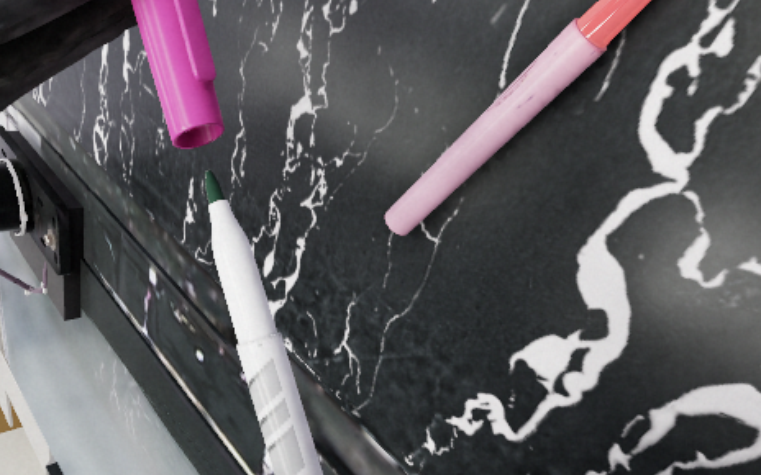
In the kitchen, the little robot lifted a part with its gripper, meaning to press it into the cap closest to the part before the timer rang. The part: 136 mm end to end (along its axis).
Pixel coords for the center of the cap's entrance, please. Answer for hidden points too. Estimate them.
[198, 136]
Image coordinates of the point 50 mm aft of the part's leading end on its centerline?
[276, 400]
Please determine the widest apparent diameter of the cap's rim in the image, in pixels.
47 px
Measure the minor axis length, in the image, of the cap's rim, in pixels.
18 px
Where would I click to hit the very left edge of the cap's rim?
[176, 143]
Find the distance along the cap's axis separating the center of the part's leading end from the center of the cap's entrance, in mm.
5.7 mm
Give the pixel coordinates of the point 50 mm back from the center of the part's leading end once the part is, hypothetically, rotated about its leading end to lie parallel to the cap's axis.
[271, 402]
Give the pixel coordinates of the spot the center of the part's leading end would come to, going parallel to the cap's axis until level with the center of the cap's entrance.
[200, 142]
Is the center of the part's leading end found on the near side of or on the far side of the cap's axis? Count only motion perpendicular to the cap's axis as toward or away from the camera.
Far side
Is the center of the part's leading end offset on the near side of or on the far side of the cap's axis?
Far side
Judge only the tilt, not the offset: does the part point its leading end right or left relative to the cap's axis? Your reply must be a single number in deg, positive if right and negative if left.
-1.4
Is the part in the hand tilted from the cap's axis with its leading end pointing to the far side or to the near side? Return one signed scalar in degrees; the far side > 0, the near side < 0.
-1.3
